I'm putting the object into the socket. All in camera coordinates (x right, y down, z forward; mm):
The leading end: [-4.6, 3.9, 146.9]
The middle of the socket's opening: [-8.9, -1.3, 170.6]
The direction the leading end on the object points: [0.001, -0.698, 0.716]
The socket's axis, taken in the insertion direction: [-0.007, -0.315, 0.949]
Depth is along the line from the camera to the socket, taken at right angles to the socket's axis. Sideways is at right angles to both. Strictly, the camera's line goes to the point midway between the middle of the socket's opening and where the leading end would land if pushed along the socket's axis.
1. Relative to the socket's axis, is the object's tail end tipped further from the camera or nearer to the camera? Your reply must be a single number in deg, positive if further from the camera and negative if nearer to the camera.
26
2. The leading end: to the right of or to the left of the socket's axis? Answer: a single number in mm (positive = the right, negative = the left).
4
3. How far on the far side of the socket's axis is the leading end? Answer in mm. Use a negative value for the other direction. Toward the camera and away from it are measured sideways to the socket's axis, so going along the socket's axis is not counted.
-3
